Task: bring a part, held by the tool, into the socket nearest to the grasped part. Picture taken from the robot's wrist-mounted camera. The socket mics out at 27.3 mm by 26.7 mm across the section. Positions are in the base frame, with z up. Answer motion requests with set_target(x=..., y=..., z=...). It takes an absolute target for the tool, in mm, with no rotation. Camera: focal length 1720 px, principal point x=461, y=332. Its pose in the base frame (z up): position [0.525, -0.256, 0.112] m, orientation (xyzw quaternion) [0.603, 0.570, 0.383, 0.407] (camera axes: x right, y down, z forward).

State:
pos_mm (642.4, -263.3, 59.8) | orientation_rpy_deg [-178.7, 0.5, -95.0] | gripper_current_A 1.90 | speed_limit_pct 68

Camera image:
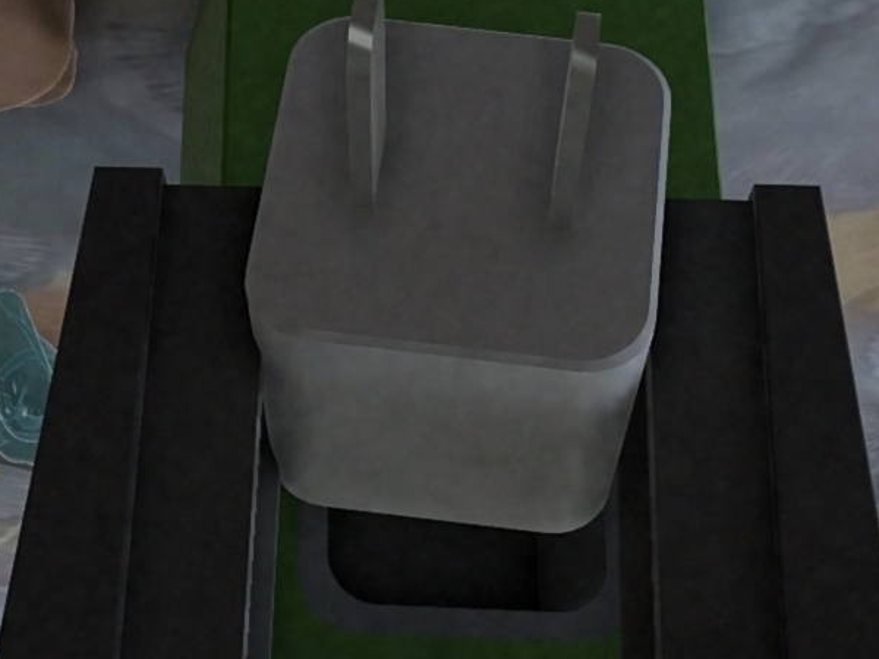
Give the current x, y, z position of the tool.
(642.4, -263.3, 59.8)

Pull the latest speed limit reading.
68%

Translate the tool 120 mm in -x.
set_target(x=522.4, y=-263.3, z=59.8)

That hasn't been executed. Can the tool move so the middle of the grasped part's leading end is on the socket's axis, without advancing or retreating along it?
set_target(x=645.3, y=-255.0, z=59.3)
